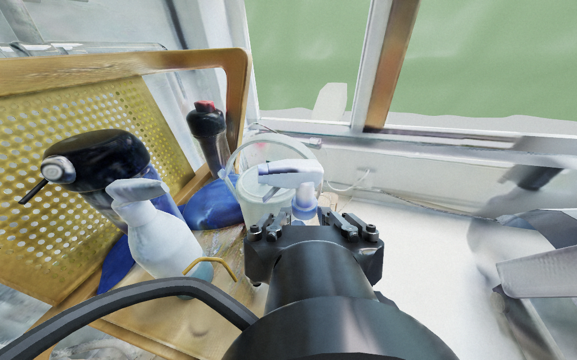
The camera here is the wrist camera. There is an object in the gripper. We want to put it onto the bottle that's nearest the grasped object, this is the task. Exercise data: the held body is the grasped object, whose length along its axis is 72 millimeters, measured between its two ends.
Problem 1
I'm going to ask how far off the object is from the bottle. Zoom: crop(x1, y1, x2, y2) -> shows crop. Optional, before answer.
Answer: crop(230, 130, 360, 260)
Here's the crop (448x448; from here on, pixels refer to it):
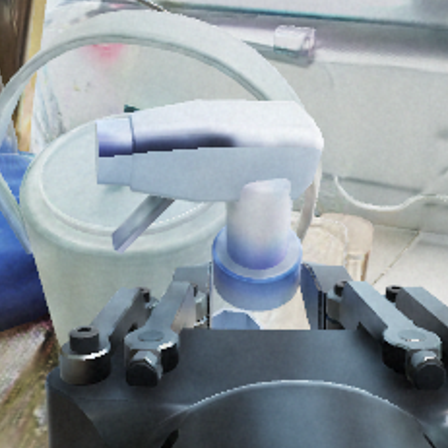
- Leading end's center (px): [255, 276]
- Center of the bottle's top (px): [231, 333]
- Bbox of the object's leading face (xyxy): [212, 245, 299, 311]
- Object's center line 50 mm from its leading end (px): [259, 172]
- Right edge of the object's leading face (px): [299, 277]
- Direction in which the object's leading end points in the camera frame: [0.03, 0.78, 0.63]
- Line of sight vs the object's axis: 41 degrees
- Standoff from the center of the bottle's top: 32.1 mm
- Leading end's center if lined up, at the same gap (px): [230, 279]
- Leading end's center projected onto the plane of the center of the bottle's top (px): [254, 330]
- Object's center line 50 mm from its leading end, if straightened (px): [257, 170]
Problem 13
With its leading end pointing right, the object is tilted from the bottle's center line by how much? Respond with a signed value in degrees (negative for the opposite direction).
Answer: -1
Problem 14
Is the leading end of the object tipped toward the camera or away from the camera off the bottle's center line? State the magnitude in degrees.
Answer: Away, 1 degree
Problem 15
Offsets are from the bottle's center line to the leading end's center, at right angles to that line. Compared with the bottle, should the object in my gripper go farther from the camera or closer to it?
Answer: It should go closer to the camera.
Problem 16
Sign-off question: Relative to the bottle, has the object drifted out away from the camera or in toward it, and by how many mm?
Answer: Out away from the camera, 1.4 mm
